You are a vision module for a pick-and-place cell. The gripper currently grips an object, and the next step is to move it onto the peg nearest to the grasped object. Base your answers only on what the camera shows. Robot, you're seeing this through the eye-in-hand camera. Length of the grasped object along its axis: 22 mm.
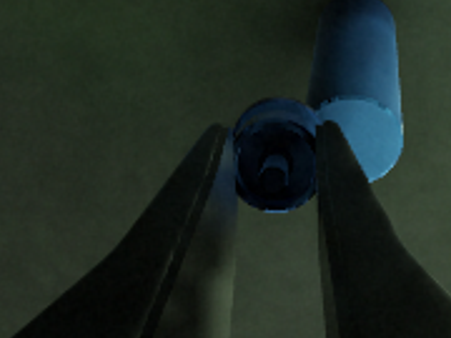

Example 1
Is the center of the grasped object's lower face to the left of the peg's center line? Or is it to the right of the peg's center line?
Left
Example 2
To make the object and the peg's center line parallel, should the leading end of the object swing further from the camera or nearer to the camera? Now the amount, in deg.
Nearer, 16.3°
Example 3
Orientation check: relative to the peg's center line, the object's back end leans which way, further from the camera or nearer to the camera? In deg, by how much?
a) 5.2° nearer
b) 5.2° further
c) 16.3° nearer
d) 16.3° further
c
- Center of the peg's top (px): x=351, y=142
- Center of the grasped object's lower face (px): x=279, y=142
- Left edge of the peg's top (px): x=299, y=136
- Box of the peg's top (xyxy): [299, 96, 403, 186]
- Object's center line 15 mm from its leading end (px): x=275, y=166
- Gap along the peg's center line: 3.2 mm
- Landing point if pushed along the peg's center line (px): x=281, y=132
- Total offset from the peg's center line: 10.9 mm
